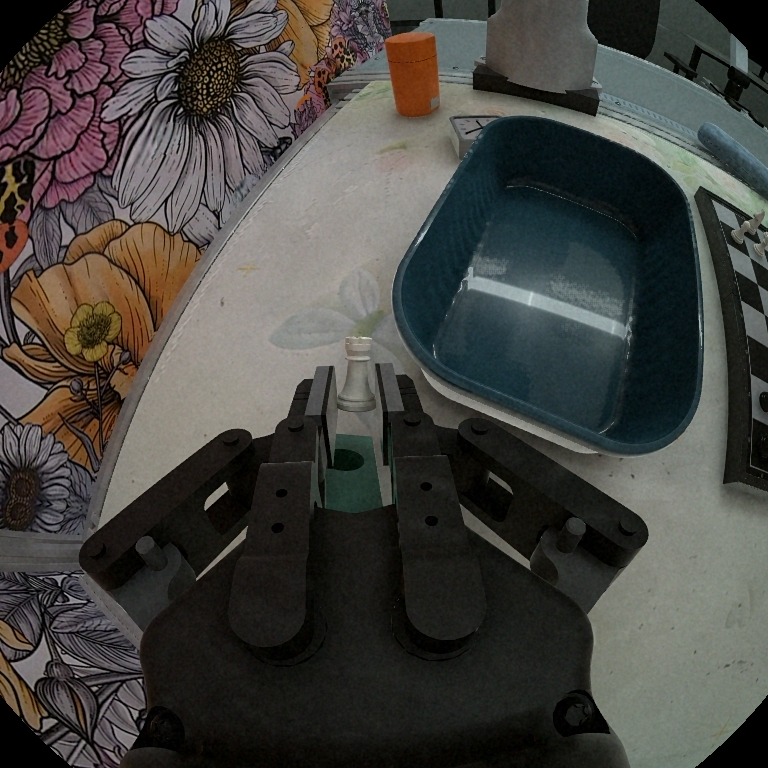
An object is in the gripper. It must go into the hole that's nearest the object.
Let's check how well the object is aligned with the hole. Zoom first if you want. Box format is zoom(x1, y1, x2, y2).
zoom(240, 310, 440, 510)
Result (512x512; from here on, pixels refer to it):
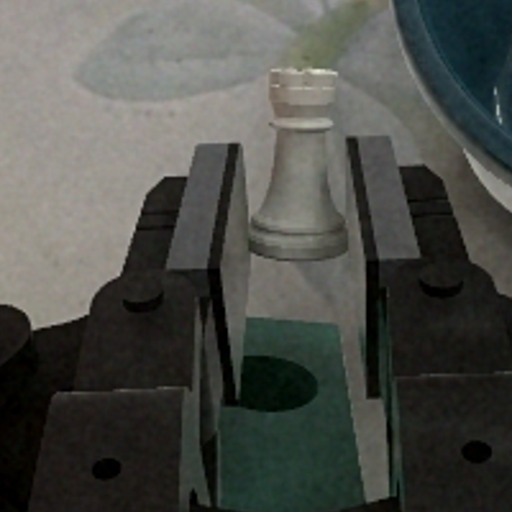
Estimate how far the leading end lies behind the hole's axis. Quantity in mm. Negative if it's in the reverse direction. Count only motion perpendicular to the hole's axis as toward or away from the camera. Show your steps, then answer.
Leading end at (297, 248), hole at (264, 382)
Gap along the axis ≈ 23.5 mm
Pushed straight in, it lands at (283, 373)
Its miss has a component of 10.6 px away from the viewer
Scale that way ≈ 2.91 px/mm
Offset = 10.6 / 2.91 = 3.6 mm
Answer: +3.6
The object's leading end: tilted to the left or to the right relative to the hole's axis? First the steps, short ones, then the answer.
Leading end at (297, 248)
20 mm back along its center line: (300, 126)
If it were straight, that would be at (311, 129)
The difference has a component of 10.5 px to the left
At about 6.37 px/mm, that's 10.5 / 6.37 = 1.6 mm
Its back end leans asin(1.6 / 20) = 5° that way, so its leading end points to the right
Answer: right
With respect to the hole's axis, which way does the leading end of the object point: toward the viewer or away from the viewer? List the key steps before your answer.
If it were straight, the object would be seen about 68° from end-on
It's seen about 74° from end-on
Its back end leans 74 - 68 = 6° away from the viewer, so its leading end points toward the viewer
Answer: toward
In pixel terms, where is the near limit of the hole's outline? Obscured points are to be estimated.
(260, 411)
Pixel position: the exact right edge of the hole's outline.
(319, 387)
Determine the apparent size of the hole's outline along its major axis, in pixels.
110 px
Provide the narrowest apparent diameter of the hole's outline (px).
55 px
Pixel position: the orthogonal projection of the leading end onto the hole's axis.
(276, 254)
